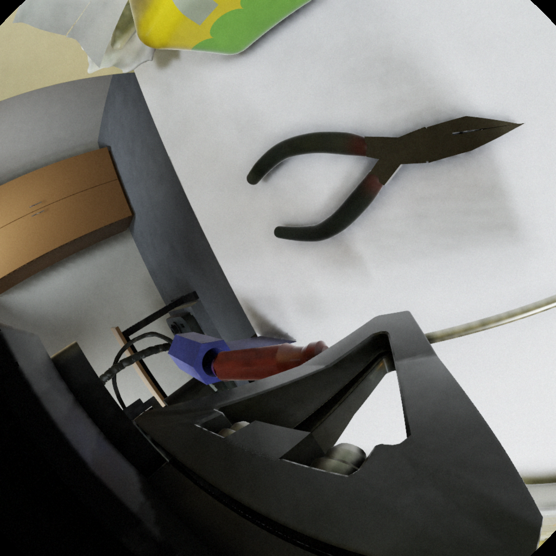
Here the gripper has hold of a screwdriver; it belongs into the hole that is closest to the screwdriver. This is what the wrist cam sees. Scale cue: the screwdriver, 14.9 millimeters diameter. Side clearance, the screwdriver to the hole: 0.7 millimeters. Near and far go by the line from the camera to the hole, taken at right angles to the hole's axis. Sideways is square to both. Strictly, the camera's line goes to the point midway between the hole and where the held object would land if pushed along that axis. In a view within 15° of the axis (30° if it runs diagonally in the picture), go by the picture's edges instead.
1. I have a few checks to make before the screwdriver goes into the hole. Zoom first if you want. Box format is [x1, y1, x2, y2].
[130, 310, 300, 480]
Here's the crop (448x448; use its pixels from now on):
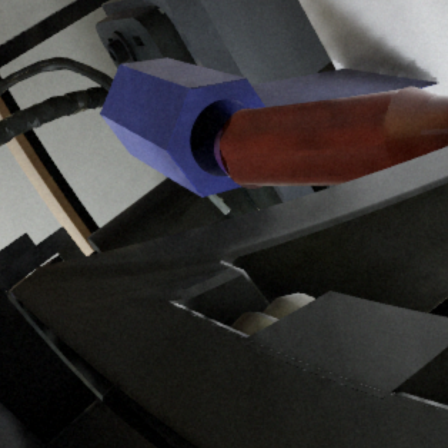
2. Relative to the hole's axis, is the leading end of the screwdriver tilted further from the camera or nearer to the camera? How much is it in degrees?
nearer, 3 deg
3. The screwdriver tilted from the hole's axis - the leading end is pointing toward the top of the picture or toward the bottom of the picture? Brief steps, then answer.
Leading end at [231, 149]
30 mm back along its center line: [349, 142]
If it were straight, that would be at [330, 188]
The difference has a component of 50.7 px toward the top of the picture
At about 6.27 px/mm, that's 50.7 / 6.27 = 8.1 mm
Its tail end leans asin(8.1 / 30) = 16° that way, so its leading end points toward the bottom of the picture
Answer: down
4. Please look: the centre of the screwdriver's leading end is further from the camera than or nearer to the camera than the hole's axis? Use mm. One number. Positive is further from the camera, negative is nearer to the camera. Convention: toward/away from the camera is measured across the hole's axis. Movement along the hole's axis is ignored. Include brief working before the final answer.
Leading end at [231, 149], hole at [225, 138]
Gap along the axis ≈ 10.6 mm
Pushed straight in, it lands at [205, 138]
Its miss has a component of 18.9 px nearer to the camera
Scale that way ≈ 4.2 px/mm
Offset = 18.9 / 4.2 = 4.5 mm
Answer: -4.5
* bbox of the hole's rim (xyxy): [190, 99, 258, 176]
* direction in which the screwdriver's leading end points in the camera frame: [-0.78, 0.27, 0.56]
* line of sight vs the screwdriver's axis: 39 deg
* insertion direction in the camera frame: [-0.69, 0.07, 0.72]
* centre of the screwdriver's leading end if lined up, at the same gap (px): [252, 149]
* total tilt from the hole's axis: 16 deg
